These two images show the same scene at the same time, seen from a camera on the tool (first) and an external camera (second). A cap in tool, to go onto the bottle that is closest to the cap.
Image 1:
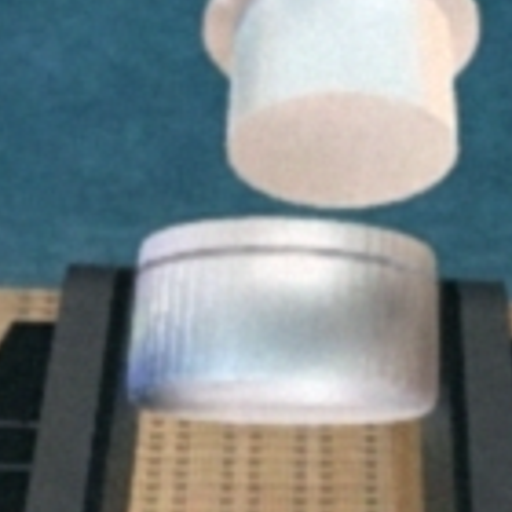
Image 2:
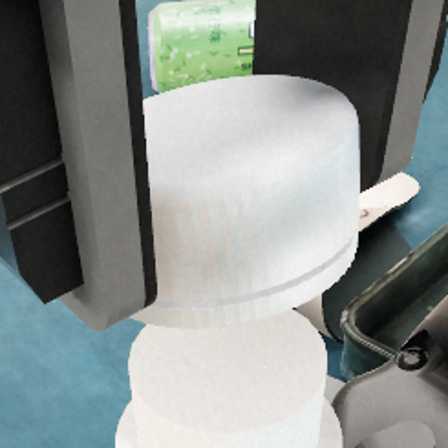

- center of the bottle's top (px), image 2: (226, 357)
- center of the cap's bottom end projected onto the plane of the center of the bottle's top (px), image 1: (291, 185)
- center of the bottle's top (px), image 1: (343, 155)

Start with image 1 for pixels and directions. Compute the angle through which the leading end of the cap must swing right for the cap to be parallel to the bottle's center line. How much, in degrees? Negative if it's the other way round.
-2

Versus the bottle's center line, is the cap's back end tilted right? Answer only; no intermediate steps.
no
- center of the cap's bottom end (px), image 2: (224, 259)
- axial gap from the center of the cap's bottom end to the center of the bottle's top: 8.6 mm
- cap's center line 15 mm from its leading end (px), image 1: (284, 391)
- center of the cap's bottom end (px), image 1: (289, 253)

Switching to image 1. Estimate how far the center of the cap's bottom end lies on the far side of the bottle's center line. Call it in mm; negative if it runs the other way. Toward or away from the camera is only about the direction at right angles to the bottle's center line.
+6.7

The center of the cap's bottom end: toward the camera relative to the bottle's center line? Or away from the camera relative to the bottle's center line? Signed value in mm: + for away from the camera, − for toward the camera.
+6.7

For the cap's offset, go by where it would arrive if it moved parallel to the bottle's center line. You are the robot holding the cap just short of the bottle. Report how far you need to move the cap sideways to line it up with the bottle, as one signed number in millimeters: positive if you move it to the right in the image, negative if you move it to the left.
+5.8 mm

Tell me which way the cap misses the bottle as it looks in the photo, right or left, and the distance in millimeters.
Left, 5.8 millimeters
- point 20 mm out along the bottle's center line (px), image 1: (344, 326)
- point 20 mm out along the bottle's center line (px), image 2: (226, 228)

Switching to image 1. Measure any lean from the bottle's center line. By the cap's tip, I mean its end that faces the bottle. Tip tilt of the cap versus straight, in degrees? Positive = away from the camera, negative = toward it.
-13°

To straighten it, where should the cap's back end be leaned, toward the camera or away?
It should be leaned toward the camera.
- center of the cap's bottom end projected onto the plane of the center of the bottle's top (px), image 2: (224, 310)
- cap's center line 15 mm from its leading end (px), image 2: (208, 142)
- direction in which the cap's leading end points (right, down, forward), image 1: [0.01, -0.95, 0.32]
